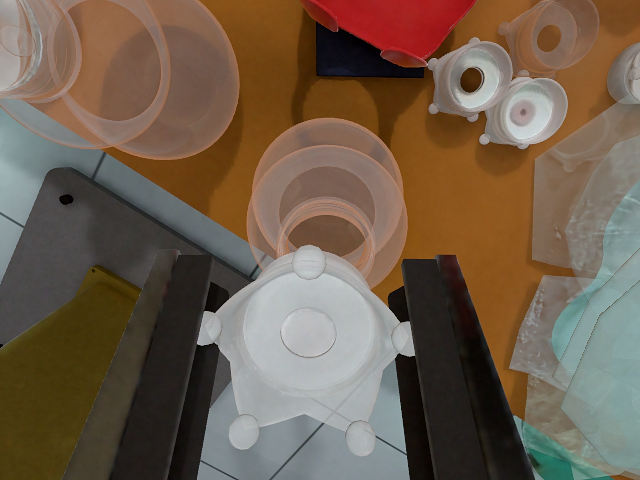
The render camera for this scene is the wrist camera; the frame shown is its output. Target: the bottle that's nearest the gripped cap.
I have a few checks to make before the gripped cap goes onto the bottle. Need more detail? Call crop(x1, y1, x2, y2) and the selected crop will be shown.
crop(160, 170, 450, 460)
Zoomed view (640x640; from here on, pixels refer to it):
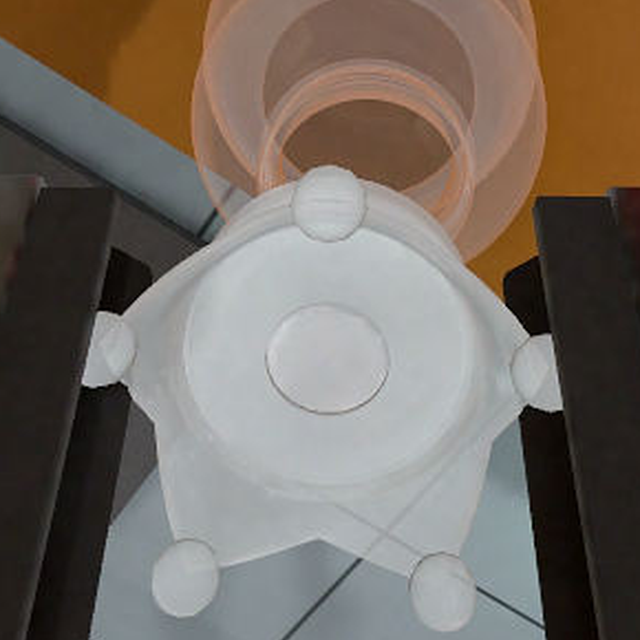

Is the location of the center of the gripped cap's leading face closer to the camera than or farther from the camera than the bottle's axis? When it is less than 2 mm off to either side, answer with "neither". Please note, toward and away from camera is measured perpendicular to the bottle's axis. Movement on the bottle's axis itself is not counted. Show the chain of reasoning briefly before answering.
Leading end at (333, 309), bottle at (364, 190)
Gap along the axis ≈ 26.4 mm
Pushed straight on, it lands at (341, 229)
Its miss has a component of 40.5 px farther from the camera
Scale that way ≈ 5.34 px/mm
Offset = 40.5 / 5.34 = 7.6 mm
Final answer: Farther

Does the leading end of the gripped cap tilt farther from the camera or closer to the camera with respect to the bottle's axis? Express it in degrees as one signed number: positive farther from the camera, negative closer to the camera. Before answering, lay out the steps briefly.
Leading end at (333, 309)
30 mm back along its center line: (319, 434)
If it were straight, that would be at (318, 463)
The difference has a component of 27.4 px closer to the camera
At about 8.0 px/mm, that's 27.4 / 8.0 = 3.4 mm
Its tail end leans asin(3.4 / 30) = 7° that way, so its leading end points farther from the camera
Final answer: 7

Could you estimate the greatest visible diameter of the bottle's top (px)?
215 px

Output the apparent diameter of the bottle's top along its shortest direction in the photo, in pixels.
196 px

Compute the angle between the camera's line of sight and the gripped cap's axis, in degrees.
25 degrees

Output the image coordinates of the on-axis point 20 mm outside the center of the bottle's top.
(363, 241)

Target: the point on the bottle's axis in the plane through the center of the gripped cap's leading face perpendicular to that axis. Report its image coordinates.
(362, 262)
